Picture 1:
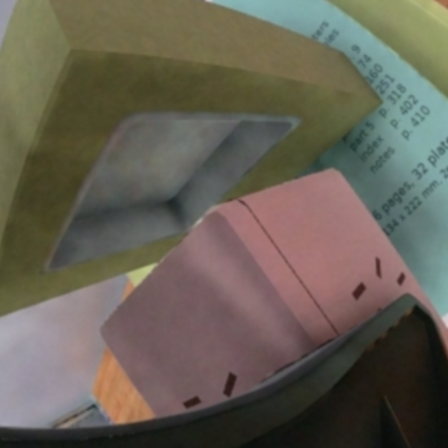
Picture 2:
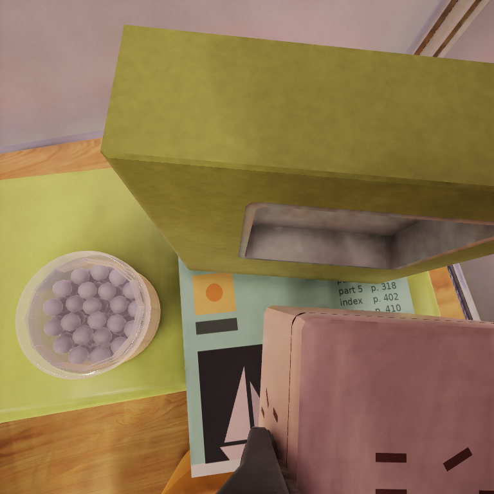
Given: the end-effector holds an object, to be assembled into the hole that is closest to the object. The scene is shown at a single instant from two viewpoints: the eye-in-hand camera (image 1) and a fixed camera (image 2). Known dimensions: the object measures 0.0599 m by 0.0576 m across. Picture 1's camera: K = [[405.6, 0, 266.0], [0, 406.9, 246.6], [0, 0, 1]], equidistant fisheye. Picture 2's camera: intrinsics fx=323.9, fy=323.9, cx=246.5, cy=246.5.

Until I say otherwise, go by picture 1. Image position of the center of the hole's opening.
(168, 194)
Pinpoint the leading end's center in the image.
(215, 243)
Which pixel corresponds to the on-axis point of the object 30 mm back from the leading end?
(281, 336)
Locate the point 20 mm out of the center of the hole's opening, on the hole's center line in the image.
(201, 252)
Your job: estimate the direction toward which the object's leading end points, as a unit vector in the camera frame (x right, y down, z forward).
[-0.58, -0.81, 0.07]
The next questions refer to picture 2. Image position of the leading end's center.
(370, 313)
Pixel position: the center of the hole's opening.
(345, 246)
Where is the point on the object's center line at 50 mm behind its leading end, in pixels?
(369, 486)
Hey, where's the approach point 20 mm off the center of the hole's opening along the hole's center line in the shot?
(345, 307)
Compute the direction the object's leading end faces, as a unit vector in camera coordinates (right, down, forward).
[0.06, -0.99, 0.15]
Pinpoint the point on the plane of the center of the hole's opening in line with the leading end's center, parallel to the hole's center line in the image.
(368, 247)
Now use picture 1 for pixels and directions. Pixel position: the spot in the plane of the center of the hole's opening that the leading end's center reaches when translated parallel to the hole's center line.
(178, 179)
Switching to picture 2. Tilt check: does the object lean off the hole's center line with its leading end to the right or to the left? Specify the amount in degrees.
Right, 1°
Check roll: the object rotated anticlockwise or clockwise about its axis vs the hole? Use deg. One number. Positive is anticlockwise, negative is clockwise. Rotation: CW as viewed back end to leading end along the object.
-2
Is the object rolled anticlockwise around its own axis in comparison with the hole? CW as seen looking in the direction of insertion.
No
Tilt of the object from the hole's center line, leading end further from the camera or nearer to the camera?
Nearer
